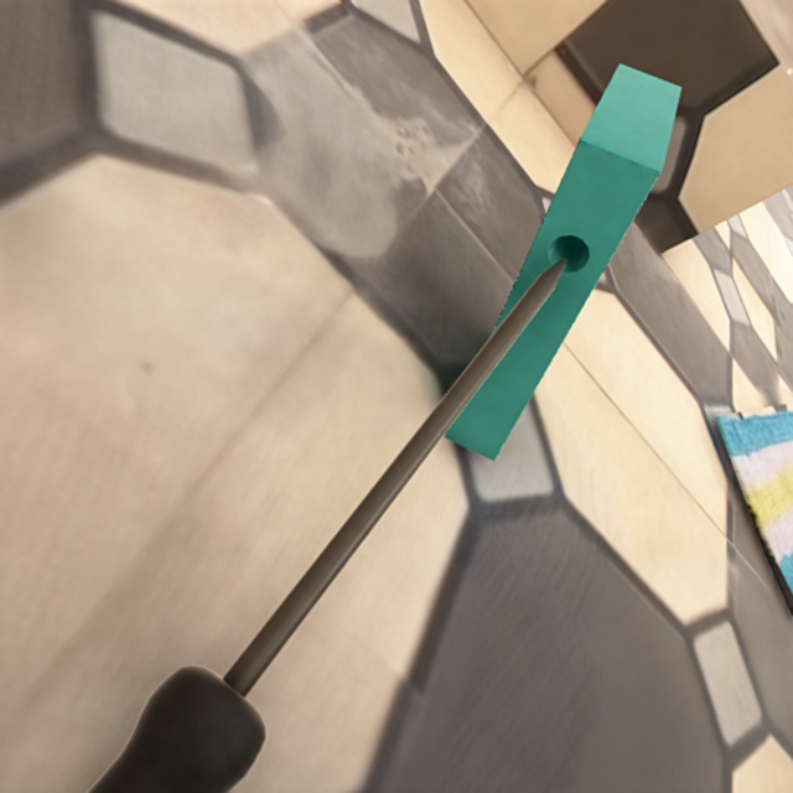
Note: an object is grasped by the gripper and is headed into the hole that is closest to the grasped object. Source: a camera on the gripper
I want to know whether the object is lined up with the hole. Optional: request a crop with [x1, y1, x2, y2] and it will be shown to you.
[480, 180, 630, 330]
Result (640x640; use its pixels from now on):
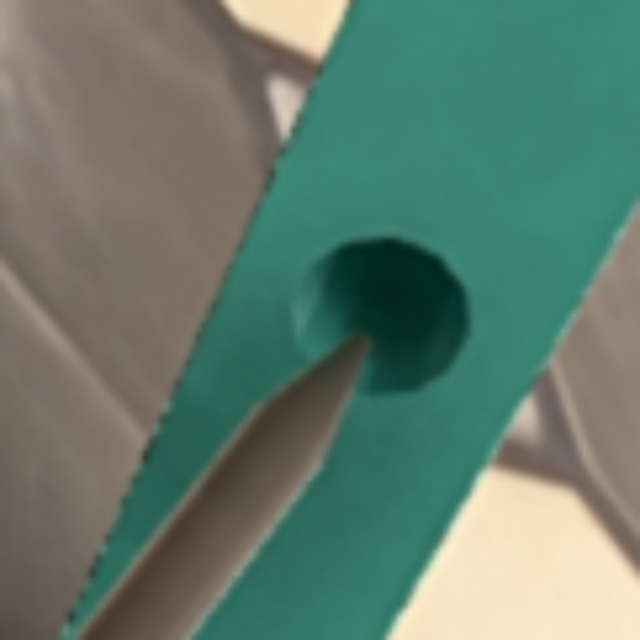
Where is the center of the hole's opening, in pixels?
[380, 318]
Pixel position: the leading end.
[362, 340]
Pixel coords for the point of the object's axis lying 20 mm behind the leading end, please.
[171, 587]
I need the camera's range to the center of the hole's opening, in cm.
14.6 cm
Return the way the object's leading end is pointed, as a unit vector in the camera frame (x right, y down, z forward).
[0.58, -0.70, 0.42]
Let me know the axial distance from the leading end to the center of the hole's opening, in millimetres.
3.6 mm
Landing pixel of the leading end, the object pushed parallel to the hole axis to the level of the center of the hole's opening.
[375, 307]
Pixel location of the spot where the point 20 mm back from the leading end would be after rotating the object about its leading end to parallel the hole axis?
[277, 543]
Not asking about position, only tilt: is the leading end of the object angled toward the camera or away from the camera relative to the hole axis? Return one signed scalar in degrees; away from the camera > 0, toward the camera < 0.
-15
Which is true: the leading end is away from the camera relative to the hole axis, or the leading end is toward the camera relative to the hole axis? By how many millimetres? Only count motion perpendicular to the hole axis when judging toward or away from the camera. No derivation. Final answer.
Toward, 0.5 mm
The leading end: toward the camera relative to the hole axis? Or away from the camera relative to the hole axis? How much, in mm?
Toward, 0.5 mm
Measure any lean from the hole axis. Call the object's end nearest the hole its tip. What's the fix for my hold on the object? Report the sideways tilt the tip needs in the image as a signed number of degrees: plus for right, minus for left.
-11°
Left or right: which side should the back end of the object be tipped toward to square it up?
Right
